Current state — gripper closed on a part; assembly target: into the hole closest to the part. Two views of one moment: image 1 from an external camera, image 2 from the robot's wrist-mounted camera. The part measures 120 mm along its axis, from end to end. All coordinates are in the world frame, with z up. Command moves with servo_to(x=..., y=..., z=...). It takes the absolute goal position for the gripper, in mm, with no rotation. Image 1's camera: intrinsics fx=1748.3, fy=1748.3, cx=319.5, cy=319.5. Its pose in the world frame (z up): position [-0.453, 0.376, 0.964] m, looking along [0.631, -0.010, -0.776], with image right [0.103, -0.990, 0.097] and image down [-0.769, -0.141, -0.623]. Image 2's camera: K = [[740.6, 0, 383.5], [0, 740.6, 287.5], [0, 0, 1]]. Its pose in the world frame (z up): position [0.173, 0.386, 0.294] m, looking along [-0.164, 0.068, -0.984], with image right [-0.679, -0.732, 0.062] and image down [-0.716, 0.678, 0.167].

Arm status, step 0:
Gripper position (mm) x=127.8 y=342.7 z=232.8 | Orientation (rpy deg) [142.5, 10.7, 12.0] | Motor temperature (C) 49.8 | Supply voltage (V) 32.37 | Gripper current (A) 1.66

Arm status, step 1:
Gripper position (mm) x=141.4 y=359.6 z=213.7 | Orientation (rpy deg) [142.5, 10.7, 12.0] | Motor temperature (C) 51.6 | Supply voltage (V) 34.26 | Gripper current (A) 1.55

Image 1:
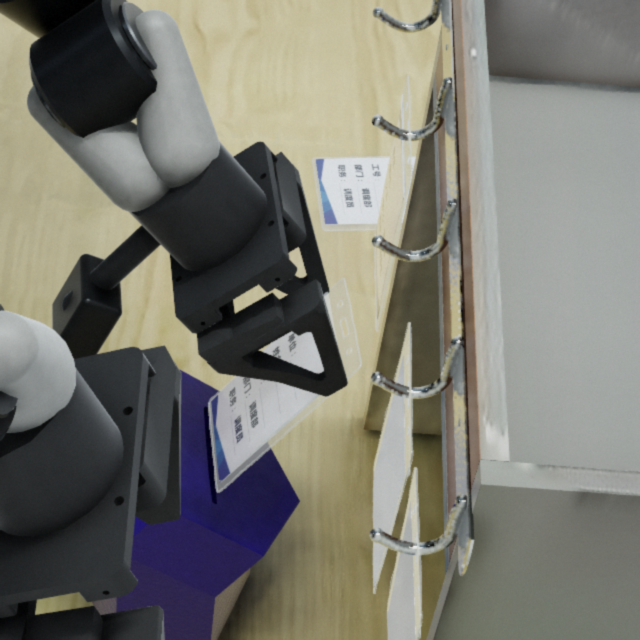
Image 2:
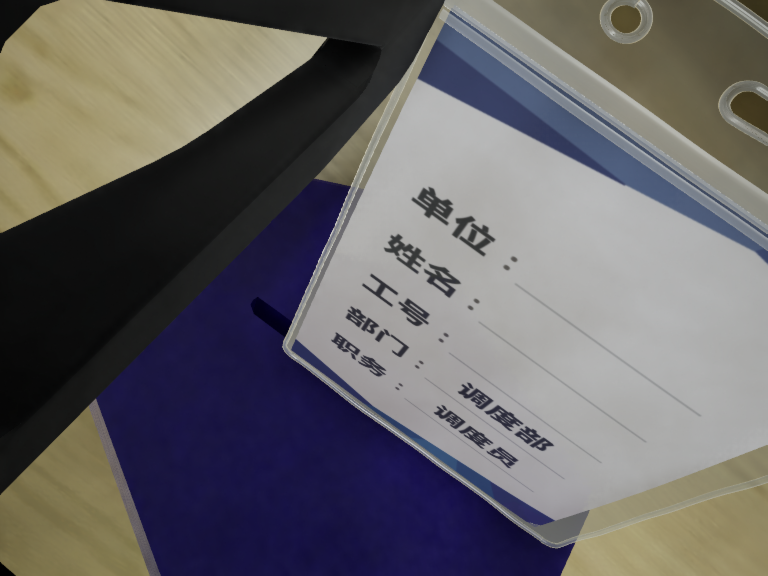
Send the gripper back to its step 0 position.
servo_to(x=127.8, y=342.7, z=232.8)
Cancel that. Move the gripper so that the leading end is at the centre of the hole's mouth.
servo_to(x=150.6, y=360.9, z=193.6)
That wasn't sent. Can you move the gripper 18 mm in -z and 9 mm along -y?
servo_to(x=141.4, y=350.6, z=195.7)
